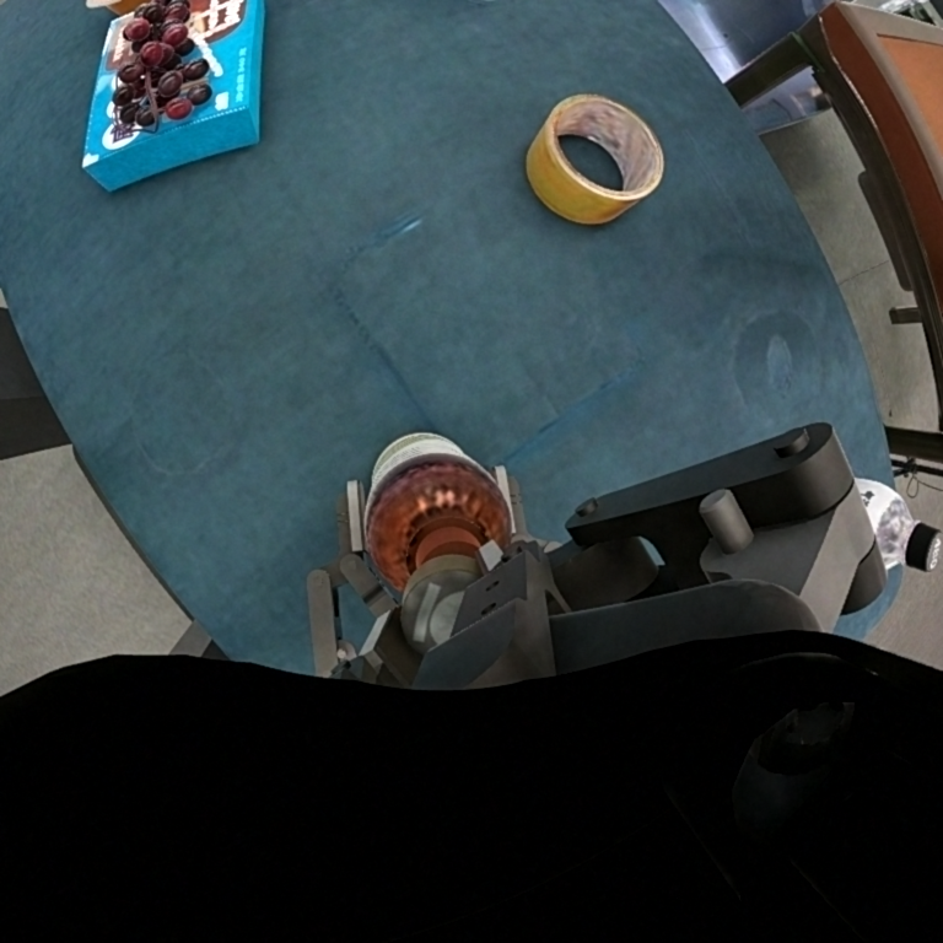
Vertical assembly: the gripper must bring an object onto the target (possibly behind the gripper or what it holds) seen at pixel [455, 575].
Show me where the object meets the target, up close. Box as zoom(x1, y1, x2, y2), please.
zoom(350, 520, 520, 690)
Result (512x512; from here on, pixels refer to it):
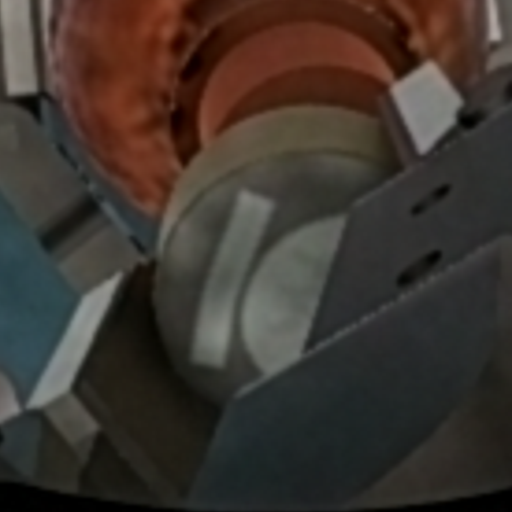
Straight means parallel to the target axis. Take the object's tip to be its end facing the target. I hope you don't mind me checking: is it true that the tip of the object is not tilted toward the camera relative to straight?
Yes
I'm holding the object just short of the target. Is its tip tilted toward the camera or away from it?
Away from the camera.
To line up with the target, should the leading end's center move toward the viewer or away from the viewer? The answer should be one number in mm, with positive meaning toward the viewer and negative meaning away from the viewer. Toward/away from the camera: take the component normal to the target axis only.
1.7
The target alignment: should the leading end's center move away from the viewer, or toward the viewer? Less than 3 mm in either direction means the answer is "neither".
neither
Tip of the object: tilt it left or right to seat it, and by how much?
Left by 3.9°
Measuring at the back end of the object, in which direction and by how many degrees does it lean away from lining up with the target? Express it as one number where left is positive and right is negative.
+3.9°
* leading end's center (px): [311, 249]
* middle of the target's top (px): [319, 169]
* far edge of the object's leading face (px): [354, 380]
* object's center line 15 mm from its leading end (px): [314, 296]
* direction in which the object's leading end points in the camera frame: [-0.05, -0.02, 1.00]
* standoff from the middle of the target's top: 15.3 mm
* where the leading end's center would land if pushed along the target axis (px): [293, 191]
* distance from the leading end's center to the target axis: 3.9 mm
